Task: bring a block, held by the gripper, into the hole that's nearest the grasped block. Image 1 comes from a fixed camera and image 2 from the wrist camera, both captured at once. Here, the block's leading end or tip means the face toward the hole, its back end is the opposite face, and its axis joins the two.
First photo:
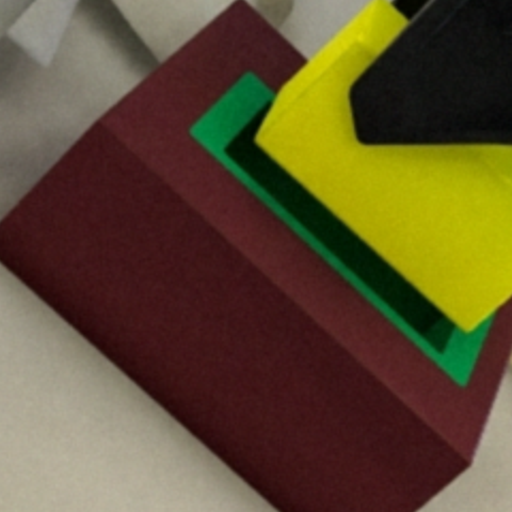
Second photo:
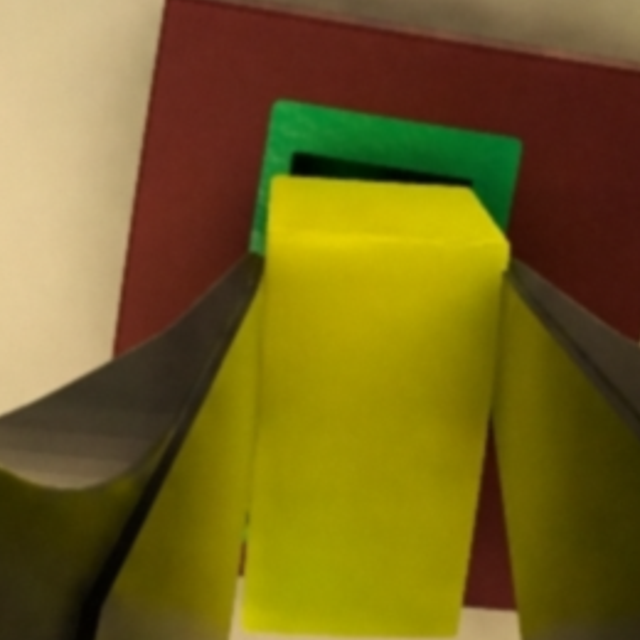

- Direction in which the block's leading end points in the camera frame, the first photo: [-0.72, 0.64, 0.27]
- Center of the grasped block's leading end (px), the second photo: (355, 366)
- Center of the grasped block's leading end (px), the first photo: (371, 210)
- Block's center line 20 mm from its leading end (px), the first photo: (438, 149)
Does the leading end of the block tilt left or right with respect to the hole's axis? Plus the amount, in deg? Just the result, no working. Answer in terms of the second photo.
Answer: Left, 2.9°
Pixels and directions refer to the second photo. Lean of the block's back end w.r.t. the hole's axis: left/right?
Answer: Right
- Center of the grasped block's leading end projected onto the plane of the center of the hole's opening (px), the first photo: (354, 226)
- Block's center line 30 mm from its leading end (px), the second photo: (369, 453)
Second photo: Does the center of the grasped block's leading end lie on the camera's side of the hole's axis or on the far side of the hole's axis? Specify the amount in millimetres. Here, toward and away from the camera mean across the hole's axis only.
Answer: Far side, 0.5 mm
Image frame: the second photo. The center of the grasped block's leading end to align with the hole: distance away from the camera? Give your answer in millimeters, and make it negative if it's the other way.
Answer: -0.5
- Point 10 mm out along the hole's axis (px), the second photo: (357, 374)
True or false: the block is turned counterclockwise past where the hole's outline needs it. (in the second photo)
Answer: True
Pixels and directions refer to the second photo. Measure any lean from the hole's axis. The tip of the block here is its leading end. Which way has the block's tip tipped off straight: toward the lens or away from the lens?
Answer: Toward the lens, by 1.8°.
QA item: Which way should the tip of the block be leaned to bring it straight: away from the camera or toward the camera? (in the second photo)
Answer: The tip should be leaned 1.8° away from the camera.
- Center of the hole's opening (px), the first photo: (353, 224)
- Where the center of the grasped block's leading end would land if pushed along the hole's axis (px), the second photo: (355, 354)
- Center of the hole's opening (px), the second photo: (357, 351)
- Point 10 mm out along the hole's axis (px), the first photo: (384, 194)
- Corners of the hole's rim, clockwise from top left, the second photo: (290, 150), (490, 182), (417, 529), (231, 500)
